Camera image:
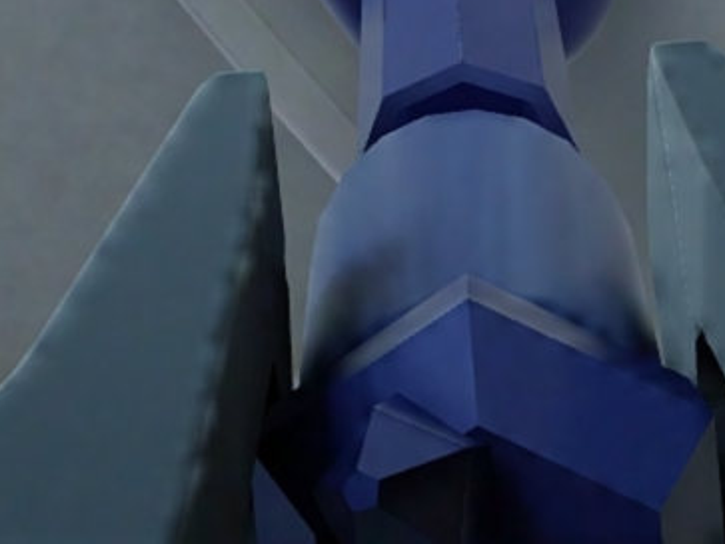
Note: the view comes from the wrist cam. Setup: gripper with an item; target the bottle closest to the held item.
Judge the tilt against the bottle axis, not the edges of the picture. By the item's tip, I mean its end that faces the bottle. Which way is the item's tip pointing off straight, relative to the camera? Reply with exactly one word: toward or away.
away
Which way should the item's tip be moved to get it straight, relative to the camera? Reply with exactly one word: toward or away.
toward
